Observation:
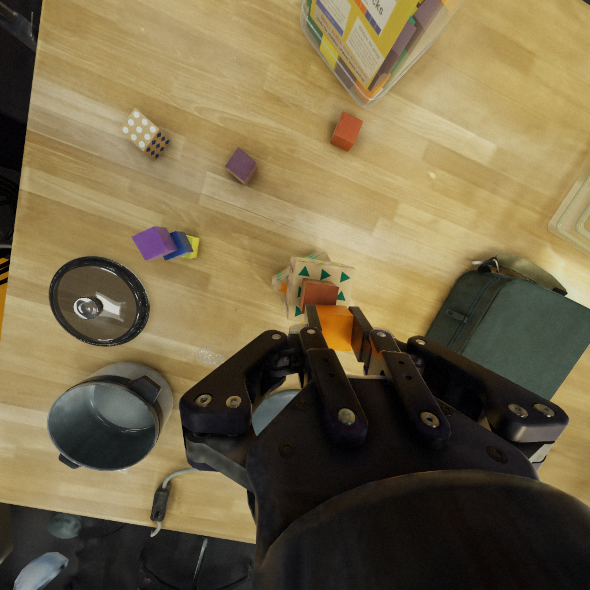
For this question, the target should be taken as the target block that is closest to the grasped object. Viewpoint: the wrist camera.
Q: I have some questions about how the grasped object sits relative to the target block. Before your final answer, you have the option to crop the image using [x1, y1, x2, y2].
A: [280, 240, 410, 370]
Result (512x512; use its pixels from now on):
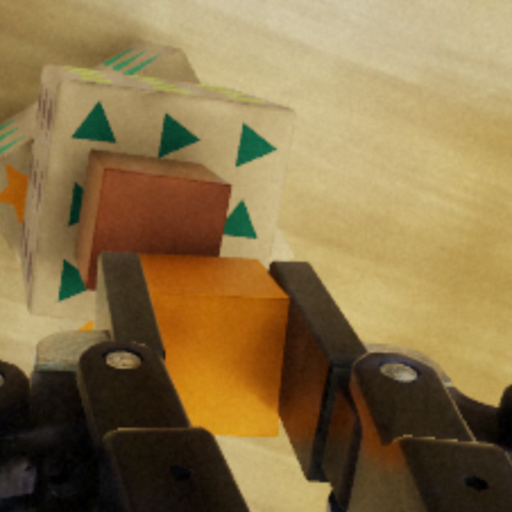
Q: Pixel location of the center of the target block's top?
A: (158, 238)
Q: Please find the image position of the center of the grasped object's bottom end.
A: (188, 317)
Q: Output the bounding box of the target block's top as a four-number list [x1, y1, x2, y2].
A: [84, 167, 234, 306]
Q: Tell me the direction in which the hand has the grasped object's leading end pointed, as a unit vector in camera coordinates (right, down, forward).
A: [-0.02, -0.22, 0.97]
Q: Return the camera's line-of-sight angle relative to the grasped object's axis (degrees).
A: 21°
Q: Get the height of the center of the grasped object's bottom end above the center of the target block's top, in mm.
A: 3.4 mm
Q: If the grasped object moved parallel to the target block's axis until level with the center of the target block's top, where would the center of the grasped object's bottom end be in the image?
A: (184, 312)
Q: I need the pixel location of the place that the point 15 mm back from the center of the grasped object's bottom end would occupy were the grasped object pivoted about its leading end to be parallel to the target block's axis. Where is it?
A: (206, 344)
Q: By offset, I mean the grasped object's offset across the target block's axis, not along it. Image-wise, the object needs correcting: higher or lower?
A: Higher
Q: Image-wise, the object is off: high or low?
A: Low
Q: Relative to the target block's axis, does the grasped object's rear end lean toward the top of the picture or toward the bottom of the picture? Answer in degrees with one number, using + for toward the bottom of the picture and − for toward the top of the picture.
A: 0
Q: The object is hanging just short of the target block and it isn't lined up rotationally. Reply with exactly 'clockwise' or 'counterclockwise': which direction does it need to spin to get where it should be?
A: clockwise
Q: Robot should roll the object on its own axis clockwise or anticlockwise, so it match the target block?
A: clockwise
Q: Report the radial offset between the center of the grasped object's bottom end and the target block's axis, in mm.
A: 16.3 mm
